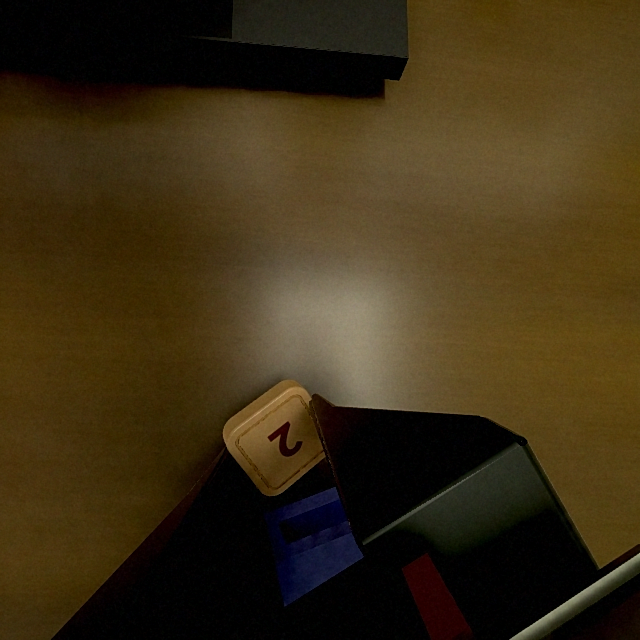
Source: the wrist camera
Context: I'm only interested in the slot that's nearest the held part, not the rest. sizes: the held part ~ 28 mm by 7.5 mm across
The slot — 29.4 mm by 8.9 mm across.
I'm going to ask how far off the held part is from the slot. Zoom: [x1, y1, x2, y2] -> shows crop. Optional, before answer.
[160, 320, 430, 590]
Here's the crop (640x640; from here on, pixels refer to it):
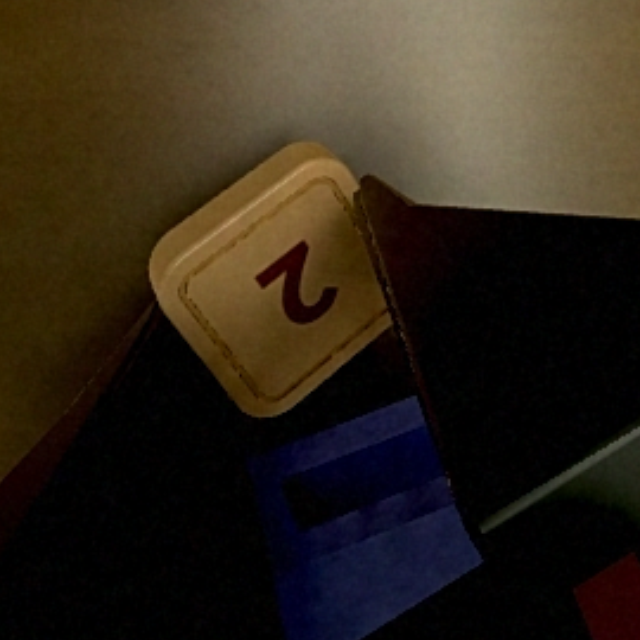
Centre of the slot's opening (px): (389, 466)
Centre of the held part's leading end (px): (337, 349)
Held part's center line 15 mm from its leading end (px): (283, 272)
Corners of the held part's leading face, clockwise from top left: (255, 394), (395, 279), (419, 304), (272, 427)
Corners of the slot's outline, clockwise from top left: (279, 480), (481, 403), (503, 451), (287, 536)
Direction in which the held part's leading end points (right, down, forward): [0.45, 0.82, 0.35]
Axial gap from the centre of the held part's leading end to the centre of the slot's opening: 14 mm
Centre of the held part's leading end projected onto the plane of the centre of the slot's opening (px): (362, 426)
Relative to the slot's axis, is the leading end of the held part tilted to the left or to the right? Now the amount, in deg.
14° right
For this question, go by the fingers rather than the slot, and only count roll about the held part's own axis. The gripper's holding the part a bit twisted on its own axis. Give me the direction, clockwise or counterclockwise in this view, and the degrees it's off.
Counterclockwise, 13°
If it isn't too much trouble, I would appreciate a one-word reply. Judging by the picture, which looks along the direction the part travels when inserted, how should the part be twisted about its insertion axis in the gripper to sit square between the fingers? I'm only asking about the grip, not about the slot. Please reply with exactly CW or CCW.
CW
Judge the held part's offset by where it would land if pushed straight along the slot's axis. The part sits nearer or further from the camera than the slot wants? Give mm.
Further, 8 mm.
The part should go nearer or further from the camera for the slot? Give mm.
Nearer, 8 mm.
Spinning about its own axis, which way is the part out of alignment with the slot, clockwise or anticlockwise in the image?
It's out anticlockwise.
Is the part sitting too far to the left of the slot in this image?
Yes
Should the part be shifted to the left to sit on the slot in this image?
No
